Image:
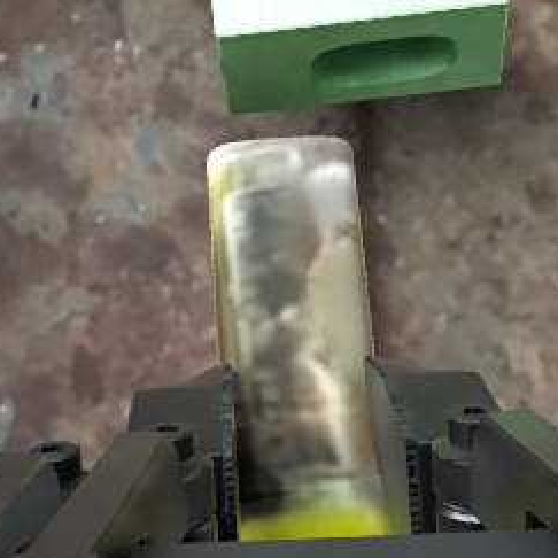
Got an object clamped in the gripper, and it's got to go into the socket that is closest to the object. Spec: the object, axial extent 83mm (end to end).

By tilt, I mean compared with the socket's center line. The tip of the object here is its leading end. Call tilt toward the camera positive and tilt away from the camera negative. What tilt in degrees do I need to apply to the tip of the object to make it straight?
-6°
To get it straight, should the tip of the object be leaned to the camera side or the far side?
Lean it 6° to the far side.
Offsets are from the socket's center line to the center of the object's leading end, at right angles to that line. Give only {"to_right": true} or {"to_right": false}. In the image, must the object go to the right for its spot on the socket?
{"to_right": true}
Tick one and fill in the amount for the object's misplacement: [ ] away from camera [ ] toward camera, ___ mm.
Away from camera, 5 mm
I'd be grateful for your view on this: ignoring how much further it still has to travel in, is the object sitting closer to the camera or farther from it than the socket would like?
farther
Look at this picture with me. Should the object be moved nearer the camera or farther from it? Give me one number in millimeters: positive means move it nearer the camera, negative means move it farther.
+5 mm
